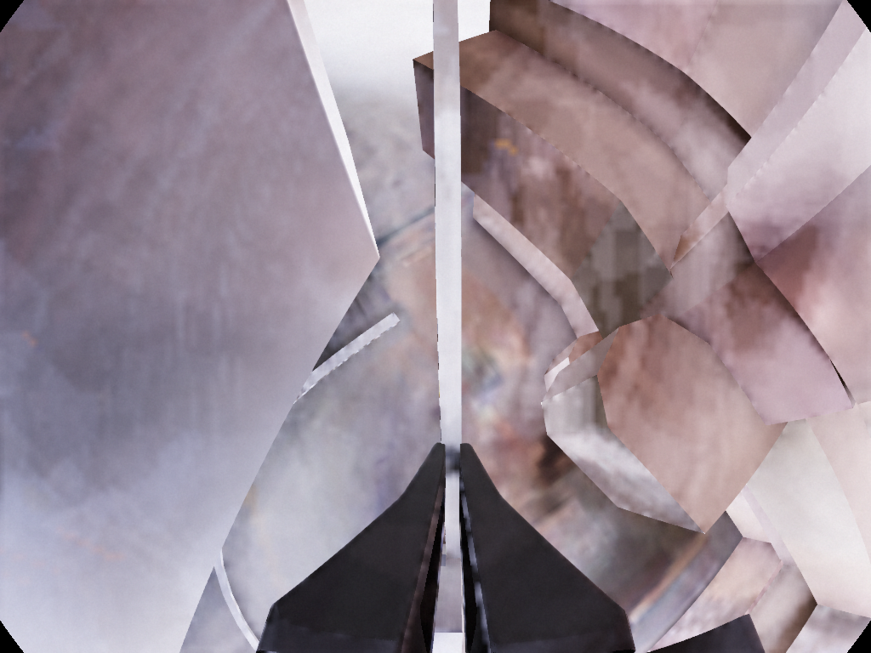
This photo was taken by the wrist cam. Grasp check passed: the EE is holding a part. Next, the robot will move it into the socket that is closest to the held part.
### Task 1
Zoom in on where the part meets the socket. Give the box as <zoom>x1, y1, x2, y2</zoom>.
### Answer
<zoom>400, 470, 520, 590</zoom>
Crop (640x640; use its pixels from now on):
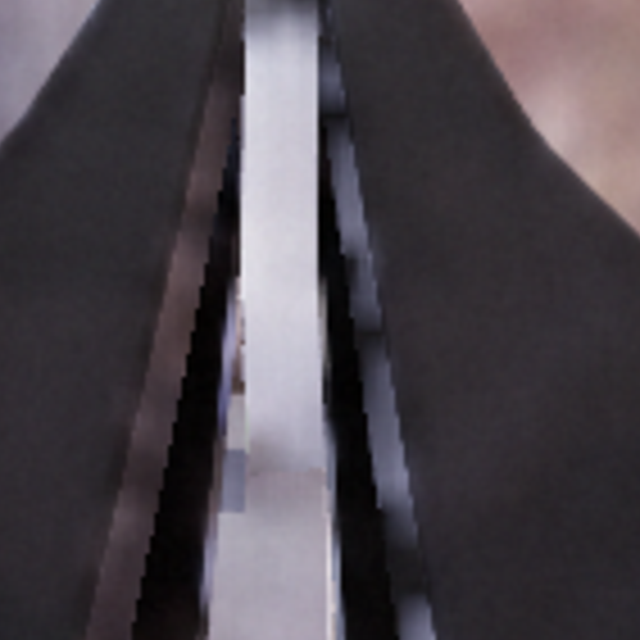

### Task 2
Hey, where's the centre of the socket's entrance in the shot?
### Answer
[167, 478]

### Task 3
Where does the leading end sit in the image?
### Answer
[287, 461]

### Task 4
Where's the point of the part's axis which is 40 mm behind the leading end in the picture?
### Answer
[291, 116]

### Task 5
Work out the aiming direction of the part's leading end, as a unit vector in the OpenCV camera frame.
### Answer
[0.03, 0.94, 0.34]

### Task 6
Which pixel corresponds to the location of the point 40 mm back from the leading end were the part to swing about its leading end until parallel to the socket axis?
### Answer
[293, 30]

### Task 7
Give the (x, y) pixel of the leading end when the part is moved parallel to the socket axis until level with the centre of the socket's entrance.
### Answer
[287, 484]

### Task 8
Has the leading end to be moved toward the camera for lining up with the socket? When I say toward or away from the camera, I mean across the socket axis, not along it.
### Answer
No

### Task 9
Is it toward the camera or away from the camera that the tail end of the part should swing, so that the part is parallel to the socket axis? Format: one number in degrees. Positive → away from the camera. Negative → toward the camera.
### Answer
13

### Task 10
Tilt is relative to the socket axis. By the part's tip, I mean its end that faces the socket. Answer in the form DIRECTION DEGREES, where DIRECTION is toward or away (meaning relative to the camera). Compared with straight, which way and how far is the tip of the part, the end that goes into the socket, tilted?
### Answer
away 13
